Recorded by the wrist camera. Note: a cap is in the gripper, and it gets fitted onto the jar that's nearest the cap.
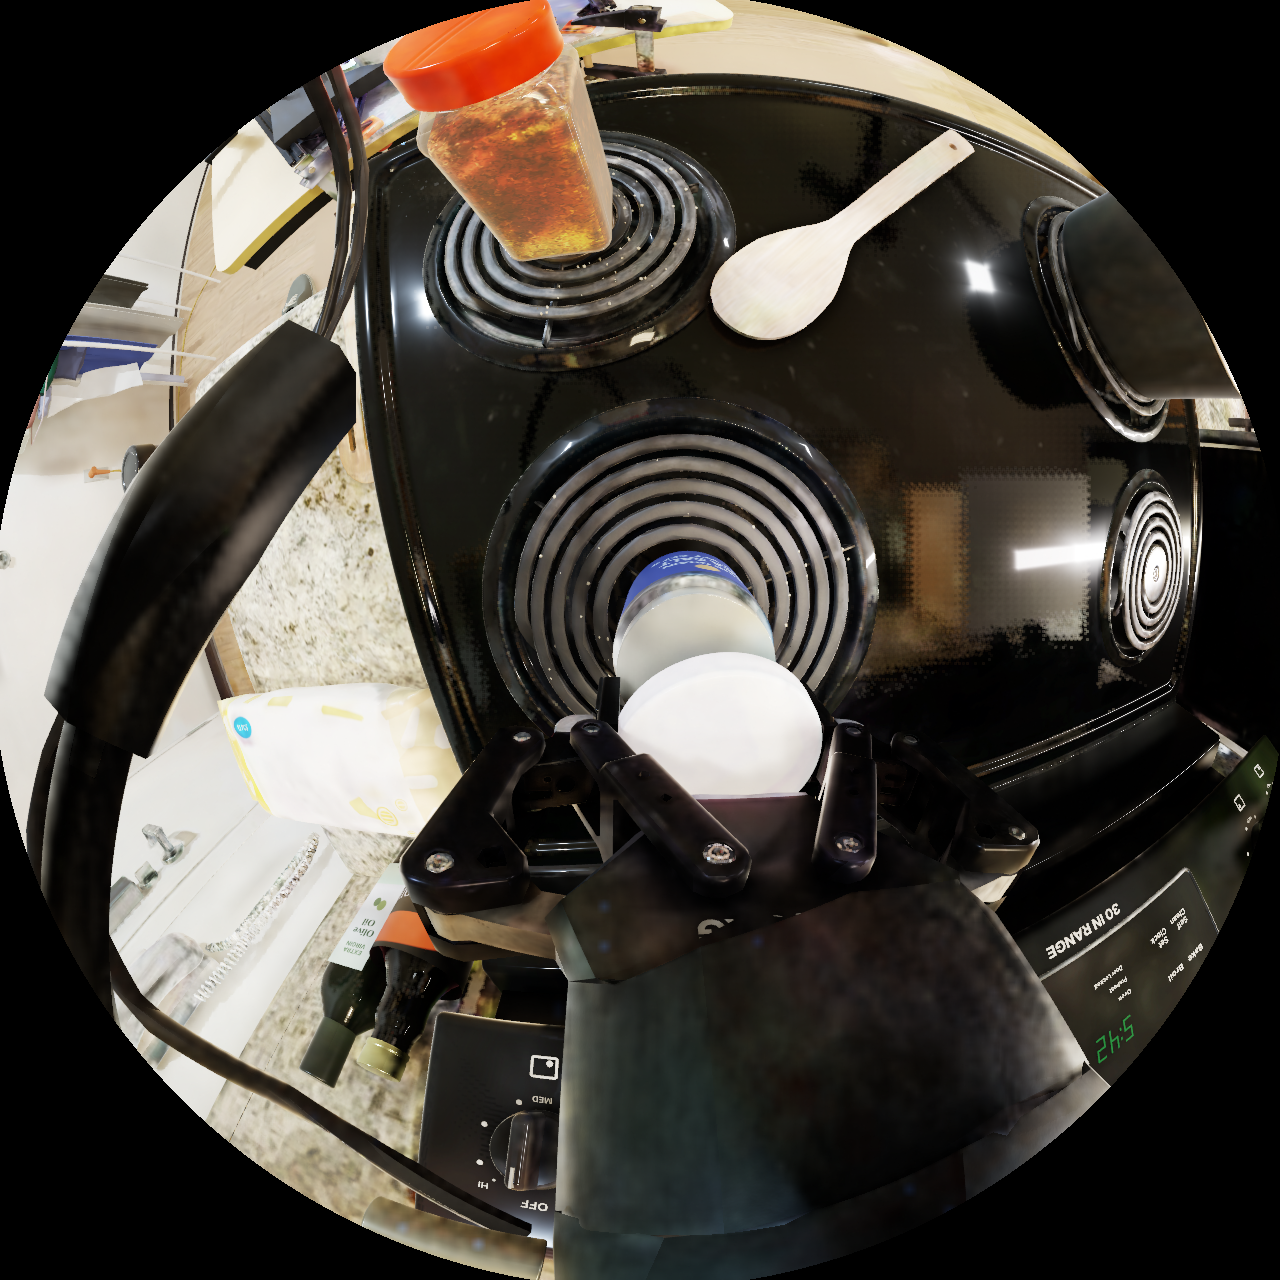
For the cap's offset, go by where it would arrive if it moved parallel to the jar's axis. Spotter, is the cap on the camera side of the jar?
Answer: No
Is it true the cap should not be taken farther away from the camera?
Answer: Yes
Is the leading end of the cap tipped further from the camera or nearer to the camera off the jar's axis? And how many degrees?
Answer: Nearer, 8°
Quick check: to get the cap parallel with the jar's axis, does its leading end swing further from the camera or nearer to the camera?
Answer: Further
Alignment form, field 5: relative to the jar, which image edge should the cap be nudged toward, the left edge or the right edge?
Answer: Left edge
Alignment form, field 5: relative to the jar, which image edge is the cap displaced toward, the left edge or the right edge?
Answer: Right edge
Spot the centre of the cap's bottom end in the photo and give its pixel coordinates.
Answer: (715, 742)
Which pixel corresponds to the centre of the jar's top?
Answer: (697, 672)
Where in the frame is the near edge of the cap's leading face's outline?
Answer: (697, 653)
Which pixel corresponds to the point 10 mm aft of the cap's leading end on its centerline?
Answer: (720, 762)
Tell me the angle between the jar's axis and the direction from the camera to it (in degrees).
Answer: 23°
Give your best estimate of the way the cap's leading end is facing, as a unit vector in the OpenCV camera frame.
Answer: [-0.02, -0.43, 0.90]
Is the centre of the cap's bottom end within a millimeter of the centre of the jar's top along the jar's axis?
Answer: No
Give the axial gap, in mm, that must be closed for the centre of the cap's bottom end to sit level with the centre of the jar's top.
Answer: 25.8 mm
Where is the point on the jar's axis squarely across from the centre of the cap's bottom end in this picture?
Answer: (703, 704)
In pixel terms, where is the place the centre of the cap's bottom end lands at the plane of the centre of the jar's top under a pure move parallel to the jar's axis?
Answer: (707, 706)
